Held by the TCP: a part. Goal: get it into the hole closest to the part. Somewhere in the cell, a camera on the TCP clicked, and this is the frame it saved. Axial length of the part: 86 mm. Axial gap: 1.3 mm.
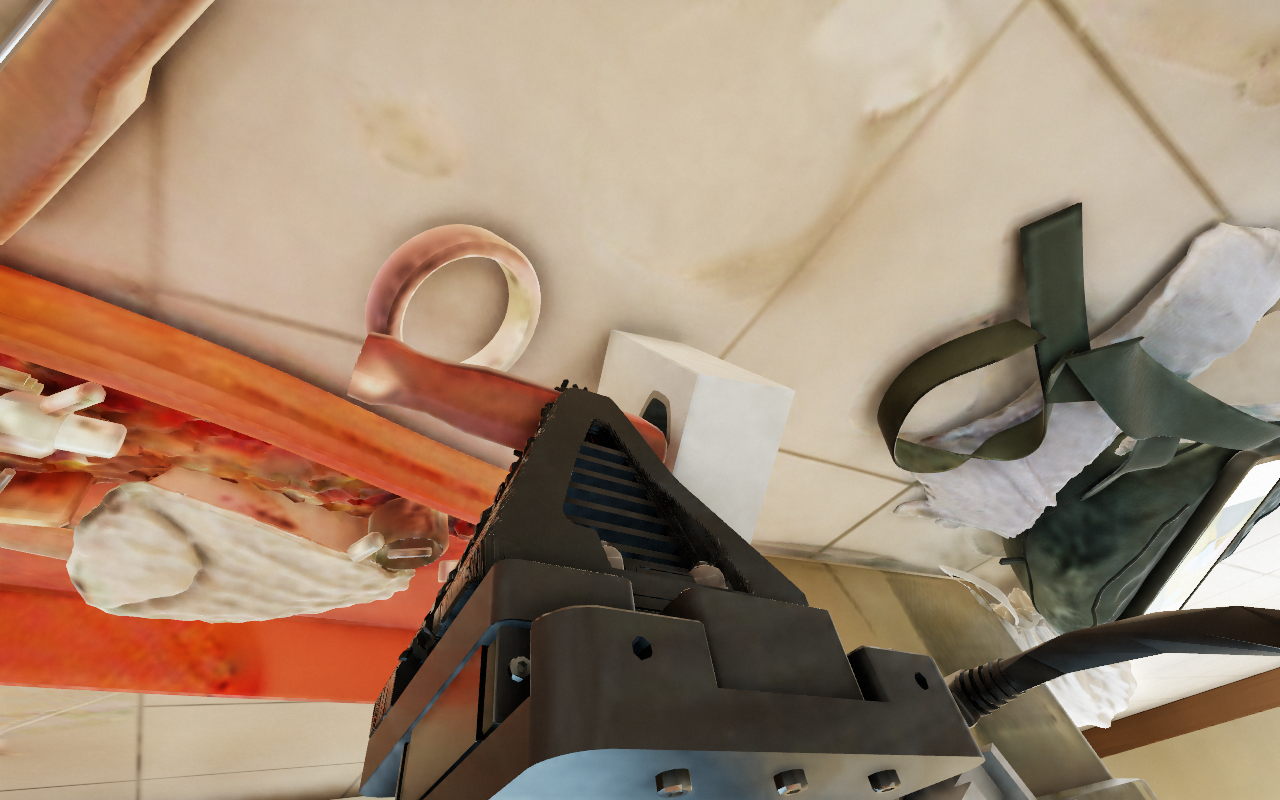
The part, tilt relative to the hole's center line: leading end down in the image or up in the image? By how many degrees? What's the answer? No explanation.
10 deg down
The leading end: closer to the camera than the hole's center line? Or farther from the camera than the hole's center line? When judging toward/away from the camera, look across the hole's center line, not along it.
closer
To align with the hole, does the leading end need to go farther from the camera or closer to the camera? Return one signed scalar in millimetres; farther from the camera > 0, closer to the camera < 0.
9.7
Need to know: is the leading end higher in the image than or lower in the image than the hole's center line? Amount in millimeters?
7.9 mm lower
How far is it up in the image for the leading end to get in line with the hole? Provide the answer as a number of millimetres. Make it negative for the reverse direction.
7.9
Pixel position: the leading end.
(659, 456)
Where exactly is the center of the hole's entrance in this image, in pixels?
(652, 430)
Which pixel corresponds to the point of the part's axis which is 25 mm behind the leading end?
(584, 433)
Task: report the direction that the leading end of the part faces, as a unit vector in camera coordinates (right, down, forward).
[0.87, 0.31, 0.39]
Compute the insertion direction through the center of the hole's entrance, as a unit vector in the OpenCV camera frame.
[0.91, 0.13, 0.40]
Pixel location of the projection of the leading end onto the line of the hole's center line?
(649, 429)
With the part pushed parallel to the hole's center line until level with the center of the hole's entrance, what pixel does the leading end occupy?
(663, 456)
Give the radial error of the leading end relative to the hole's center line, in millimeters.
12.5
